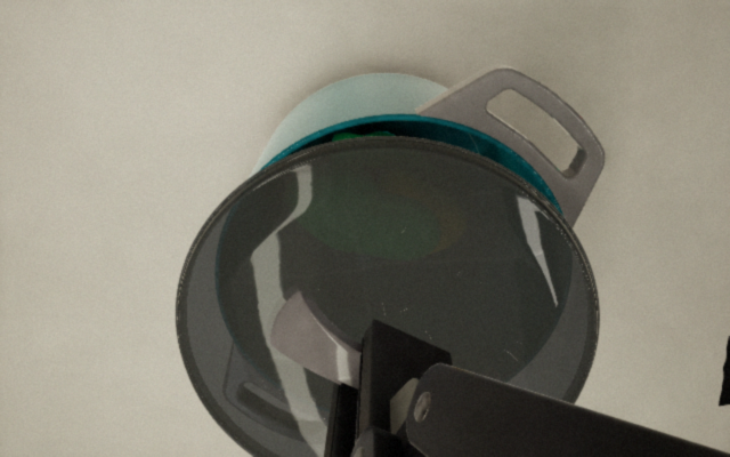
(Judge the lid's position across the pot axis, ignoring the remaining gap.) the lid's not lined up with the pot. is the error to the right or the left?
to the left
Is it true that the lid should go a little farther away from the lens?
Yes
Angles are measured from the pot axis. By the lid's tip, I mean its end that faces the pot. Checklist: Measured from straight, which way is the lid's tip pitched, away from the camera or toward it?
The tip is pitched 3° away from the camera.
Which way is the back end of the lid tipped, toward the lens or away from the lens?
Toward the lens
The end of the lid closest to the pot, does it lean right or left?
It leans right.
